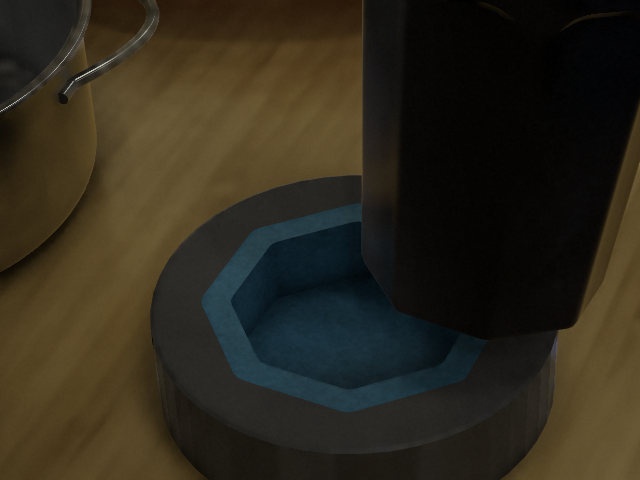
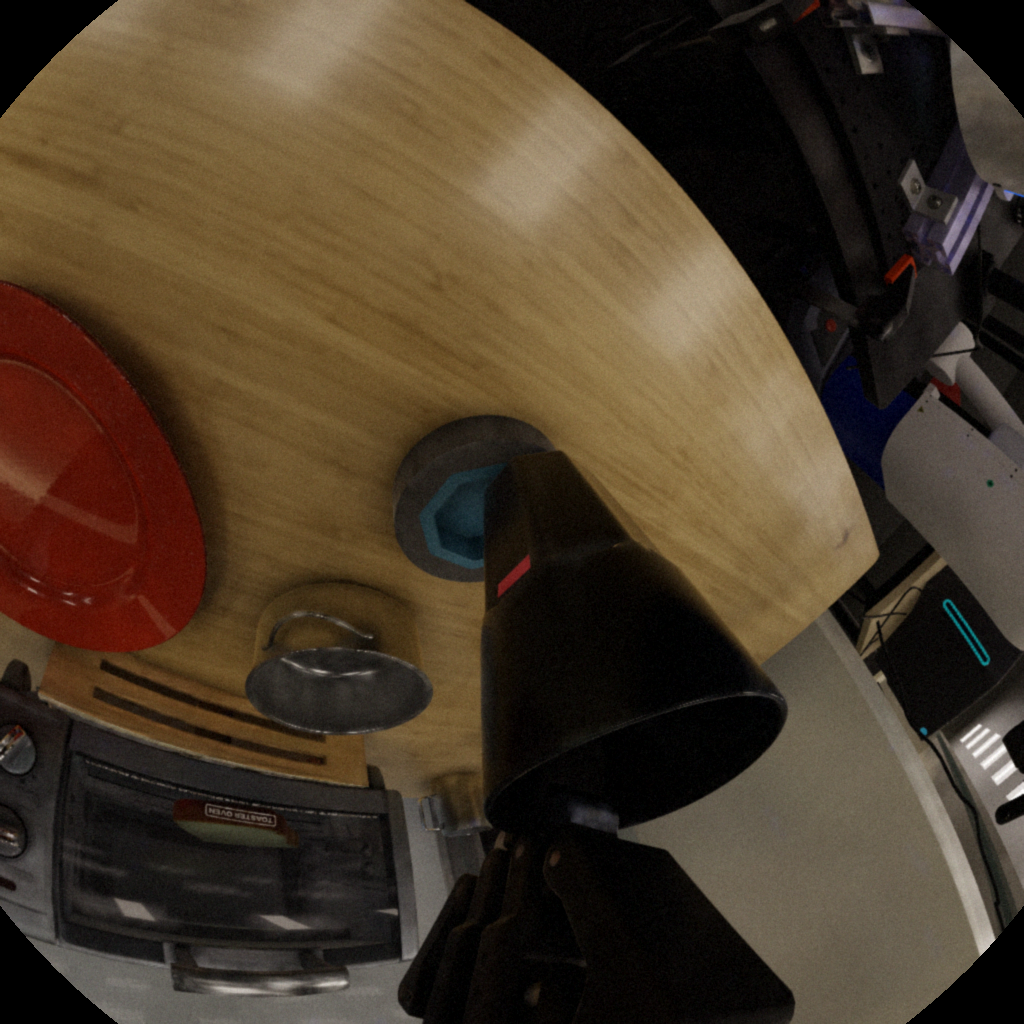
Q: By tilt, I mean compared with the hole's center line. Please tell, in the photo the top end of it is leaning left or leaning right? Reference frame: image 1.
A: right
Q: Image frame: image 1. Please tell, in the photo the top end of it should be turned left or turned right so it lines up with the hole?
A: left
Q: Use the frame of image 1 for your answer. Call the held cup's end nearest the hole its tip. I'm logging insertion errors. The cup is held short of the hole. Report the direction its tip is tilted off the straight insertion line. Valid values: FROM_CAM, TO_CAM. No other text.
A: TO_CAM
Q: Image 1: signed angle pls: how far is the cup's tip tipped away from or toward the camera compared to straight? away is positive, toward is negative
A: -8°
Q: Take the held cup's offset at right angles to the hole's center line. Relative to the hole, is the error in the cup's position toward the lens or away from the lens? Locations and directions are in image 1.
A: Toward the lens
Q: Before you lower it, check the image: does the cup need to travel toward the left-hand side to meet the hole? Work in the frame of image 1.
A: Yes
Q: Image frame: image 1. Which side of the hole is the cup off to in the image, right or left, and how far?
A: Right, 29 mm
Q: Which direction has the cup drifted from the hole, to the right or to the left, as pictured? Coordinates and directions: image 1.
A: It has drifted to the right.
